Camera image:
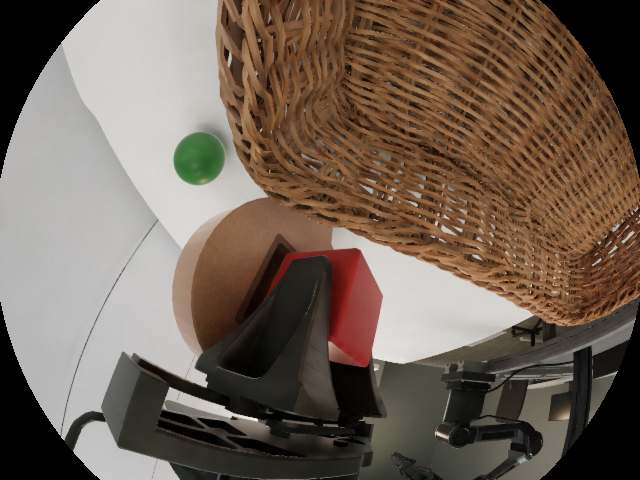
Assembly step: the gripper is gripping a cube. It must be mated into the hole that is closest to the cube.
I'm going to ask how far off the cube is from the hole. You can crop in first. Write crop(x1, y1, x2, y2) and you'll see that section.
crop(180, 200, 380, 400)
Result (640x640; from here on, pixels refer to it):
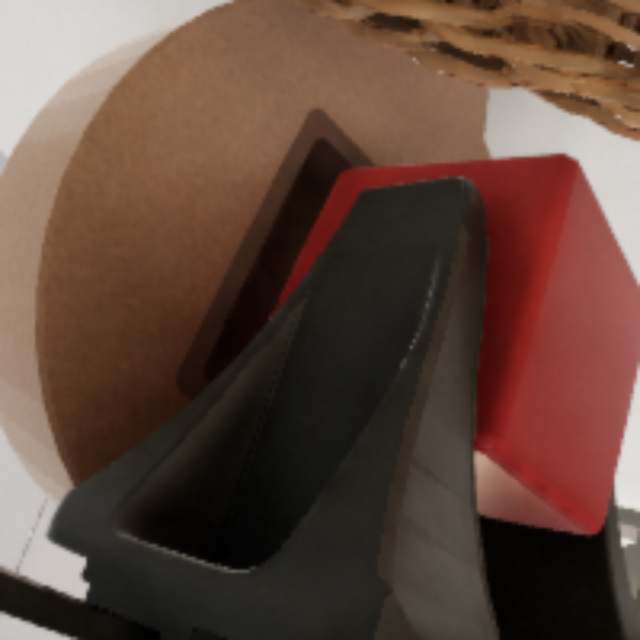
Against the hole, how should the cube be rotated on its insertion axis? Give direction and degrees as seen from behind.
Anticlockwise 3.7°
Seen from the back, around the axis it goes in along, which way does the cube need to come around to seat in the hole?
Counterclockwise
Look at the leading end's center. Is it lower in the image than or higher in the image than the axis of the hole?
lower
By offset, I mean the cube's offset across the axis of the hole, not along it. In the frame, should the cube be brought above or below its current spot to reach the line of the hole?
Above
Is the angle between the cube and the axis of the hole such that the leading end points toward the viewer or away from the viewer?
toward
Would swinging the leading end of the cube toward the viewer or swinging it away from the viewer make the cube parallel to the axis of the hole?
away
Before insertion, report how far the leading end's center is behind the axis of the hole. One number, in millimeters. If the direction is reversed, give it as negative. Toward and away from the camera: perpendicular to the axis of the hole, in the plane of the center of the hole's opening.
0
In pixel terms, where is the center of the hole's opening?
(348, 313)
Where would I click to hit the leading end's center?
(359, 339)
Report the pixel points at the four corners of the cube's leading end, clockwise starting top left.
(339, 165), (451, 298), (381, 492), (228, 393)
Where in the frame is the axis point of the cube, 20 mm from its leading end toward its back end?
(444, 347)
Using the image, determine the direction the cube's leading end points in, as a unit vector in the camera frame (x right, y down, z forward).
[-0.84, 0.09, 0.53]
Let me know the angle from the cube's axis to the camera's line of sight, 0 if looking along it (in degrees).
50.8
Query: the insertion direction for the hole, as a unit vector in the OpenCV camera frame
[-0.80, 0.09, 0.59]
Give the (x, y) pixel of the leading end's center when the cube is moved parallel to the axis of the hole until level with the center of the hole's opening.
(345, 337)
